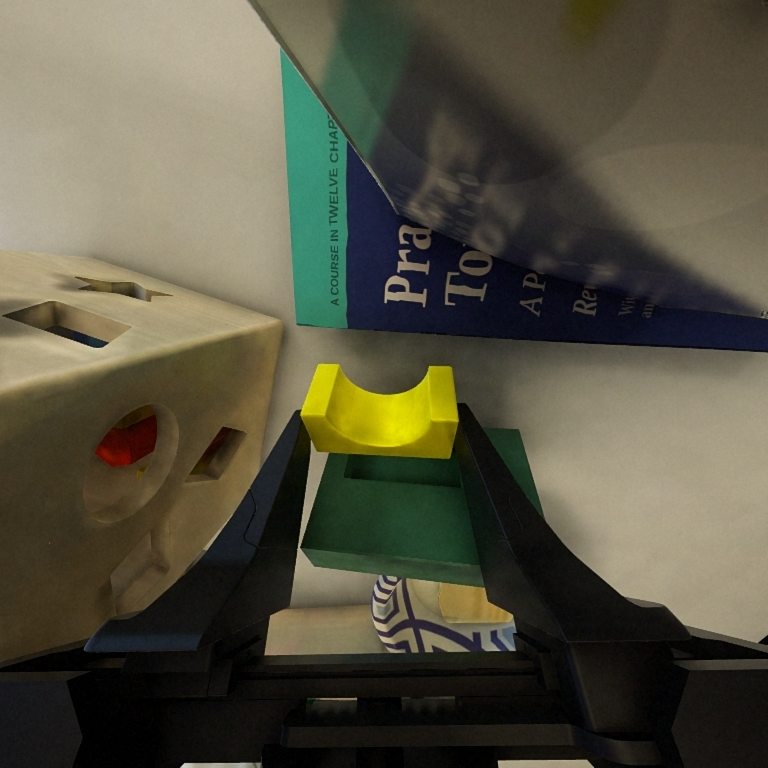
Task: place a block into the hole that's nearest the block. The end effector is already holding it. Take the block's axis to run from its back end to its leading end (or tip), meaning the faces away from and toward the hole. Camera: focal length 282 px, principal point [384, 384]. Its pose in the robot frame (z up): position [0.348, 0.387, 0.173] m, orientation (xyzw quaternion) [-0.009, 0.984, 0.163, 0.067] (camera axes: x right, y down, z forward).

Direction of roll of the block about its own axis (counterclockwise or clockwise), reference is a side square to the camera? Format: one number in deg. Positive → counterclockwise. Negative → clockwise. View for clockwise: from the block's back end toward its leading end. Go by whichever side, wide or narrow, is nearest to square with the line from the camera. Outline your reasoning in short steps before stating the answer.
Across its leading end, its midline runs from [323, 426] to [447, 431]
Square to the camera, that would run from [321, 434] to [446, 422]
So it's rolled about 9° clockwise
Answer: -9
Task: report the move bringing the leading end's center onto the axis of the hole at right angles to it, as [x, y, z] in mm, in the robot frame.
[-9.7, -0.8, -1.8]
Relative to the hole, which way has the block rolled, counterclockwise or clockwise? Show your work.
Across its leading end, its midline runs from [323, 426] to [447, 431]
Matched to the hole, that would run from [323, 424] to [448, 432]
So it's rolled about 2° counterclockwise
Answer: counterclockwise
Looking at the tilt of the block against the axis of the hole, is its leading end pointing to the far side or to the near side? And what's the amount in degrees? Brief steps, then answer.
Leading end at [384, 428]
20 mm back along its center line: [381, 401]
If it were straight, that would be at [381, 399]
The difference has a component of 2.2 px to the near side
At about 1.67 px/mm, that's 2.2 / 1.67 = 1.3 mm
Its back end leans asin(1.3 / 20) = 4° that way, so its leading end points to the far side
Answer: far side, 4°
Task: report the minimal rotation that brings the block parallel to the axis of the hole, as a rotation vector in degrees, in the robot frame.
[4, 0, 1]
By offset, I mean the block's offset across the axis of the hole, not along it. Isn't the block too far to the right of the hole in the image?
No
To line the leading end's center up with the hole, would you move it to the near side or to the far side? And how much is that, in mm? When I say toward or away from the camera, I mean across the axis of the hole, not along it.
far side, 0.7 mm
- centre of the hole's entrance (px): [405, 455]
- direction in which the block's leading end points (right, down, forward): [0.05, 0.69, 0.72]
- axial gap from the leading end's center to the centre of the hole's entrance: 24.7 mm
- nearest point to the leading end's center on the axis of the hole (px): [404, 426]
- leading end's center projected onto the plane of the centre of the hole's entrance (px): [386, 457]
